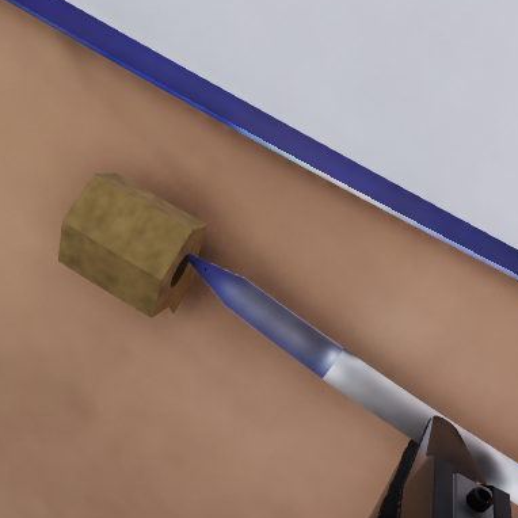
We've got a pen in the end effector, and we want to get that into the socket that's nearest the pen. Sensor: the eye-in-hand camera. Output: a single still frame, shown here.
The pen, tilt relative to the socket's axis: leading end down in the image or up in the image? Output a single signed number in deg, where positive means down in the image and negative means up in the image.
-9
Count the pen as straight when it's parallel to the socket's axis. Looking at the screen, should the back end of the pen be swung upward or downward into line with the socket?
upward
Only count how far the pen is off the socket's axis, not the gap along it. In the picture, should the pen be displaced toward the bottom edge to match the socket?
Yes
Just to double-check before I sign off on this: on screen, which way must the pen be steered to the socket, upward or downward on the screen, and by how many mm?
Downward, 4.6 mm
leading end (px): (187, 255)
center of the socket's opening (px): (180, 270)
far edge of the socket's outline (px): (183, 272)
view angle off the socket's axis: 78°
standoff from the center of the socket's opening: 0.0004 m
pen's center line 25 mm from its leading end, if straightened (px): (269, 300)
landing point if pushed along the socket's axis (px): (186, 254)
